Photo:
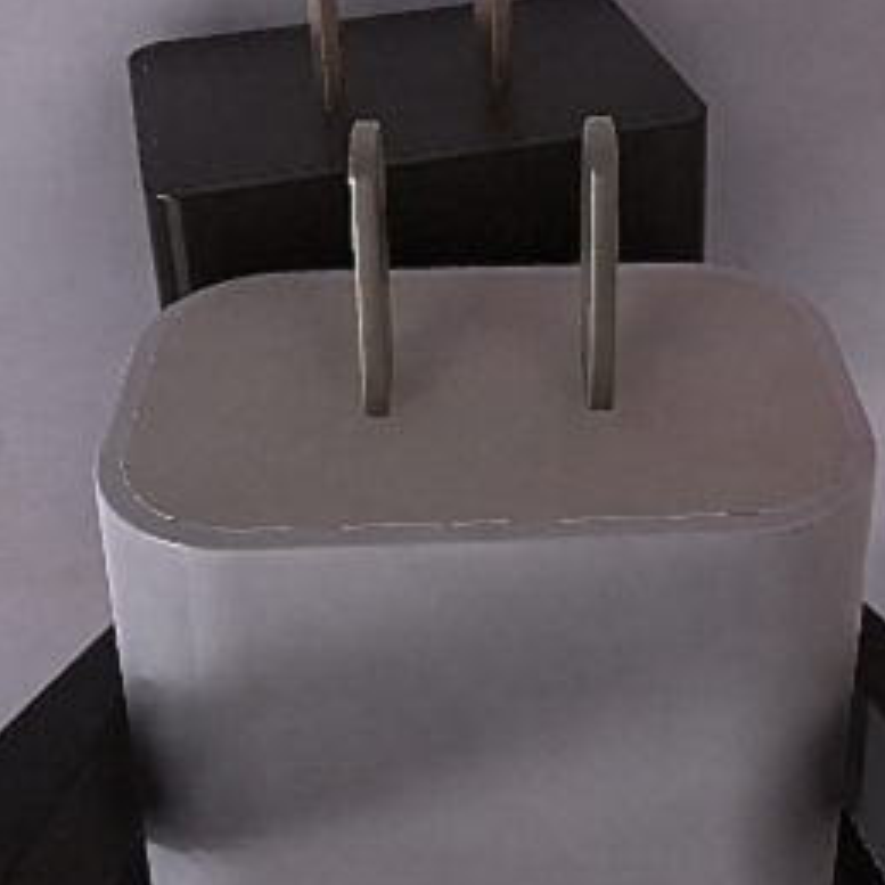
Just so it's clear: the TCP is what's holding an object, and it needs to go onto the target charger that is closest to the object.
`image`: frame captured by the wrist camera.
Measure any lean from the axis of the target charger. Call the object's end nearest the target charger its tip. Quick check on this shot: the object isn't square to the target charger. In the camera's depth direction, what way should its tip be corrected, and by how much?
Toward the camera, 4°
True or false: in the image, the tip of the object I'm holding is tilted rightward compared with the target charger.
True
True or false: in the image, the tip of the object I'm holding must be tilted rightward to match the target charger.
False
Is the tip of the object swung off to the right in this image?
Yes.
